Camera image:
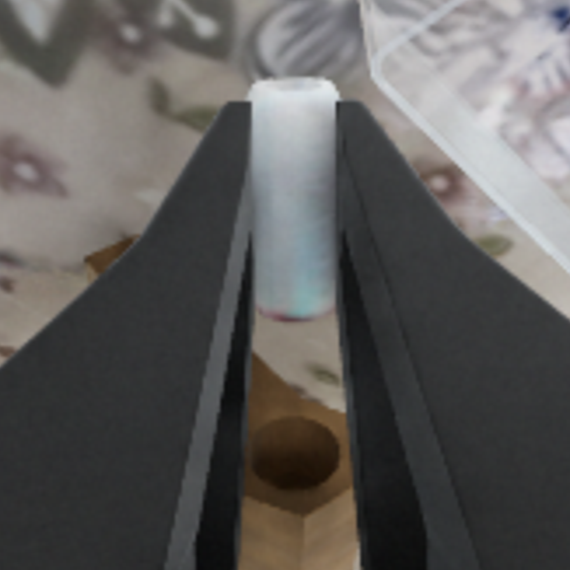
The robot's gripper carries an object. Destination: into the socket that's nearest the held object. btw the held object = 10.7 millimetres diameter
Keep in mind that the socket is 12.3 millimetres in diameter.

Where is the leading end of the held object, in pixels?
(294, 307)

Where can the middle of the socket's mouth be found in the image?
(293, 452)

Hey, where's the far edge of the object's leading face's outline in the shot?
(296, 290)

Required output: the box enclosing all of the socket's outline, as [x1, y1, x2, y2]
[247, 416, 340, 490]

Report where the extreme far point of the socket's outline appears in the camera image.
(295, 416)

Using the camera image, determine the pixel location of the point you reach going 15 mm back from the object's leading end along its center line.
(294, 193)

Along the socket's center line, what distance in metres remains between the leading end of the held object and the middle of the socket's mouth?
0.0240 m

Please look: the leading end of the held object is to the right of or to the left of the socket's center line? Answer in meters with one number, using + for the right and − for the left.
-0.0005

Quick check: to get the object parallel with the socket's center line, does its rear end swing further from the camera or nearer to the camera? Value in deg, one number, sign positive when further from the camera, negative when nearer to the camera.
-26.5

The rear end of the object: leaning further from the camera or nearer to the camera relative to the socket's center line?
further

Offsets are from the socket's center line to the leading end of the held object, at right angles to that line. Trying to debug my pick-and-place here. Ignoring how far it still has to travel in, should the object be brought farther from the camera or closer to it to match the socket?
Closer

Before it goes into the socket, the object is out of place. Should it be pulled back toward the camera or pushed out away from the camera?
Pulled back

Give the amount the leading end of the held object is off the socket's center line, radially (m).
0.0069 m
